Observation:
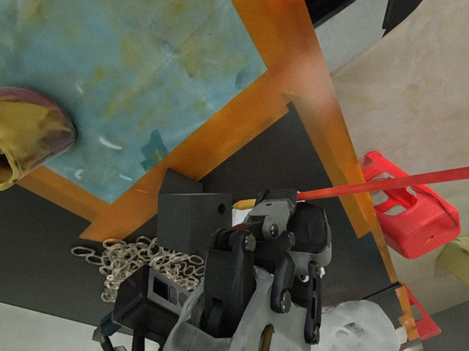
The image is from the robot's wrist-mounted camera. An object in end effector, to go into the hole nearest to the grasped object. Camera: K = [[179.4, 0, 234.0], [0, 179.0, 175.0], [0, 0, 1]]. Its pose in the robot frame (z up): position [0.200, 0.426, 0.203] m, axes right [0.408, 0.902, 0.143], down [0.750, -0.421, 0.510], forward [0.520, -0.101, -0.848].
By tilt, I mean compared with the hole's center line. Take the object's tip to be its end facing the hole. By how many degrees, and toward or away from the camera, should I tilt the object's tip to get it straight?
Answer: 3 degrees, toward the camera.

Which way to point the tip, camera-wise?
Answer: Toward the camera.

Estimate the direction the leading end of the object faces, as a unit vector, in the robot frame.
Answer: [0.13, -0.86, -0.49]

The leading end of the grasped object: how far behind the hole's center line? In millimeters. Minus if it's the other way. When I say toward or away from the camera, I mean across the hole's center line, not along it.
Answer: 9.4

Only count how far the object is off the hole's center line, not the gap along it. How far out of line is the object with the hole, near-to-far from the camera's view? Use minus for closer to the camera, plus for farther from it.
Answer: +9.4 mm

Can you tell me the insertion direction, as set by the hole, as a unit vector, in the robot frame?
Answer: [0.00, -0.82, -0.57]

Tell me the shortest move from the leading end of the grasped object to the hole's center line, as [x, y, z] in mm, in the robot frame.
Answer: [-5.3, -4.8, 6.9]

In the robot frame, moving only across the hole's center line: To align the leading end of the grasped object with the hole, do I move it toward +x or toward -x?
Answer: -x

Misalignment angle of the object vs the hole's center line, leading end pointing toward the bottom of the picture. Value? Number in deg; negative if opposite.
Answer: 9

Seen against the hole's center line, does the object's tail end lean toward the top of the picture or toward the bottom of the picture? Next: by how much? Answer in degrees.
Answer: up, 9°
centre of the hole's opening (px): (221, 209)
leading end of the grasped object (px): (232, 206)
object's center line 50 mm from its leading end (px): (277, 200)
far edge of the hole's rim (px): (225, 209)
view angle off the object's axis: 53°
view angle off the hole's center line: 51°
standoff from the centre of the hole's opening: 5.9 mm
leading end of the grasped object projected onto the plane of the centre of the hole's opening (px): (227, 206)
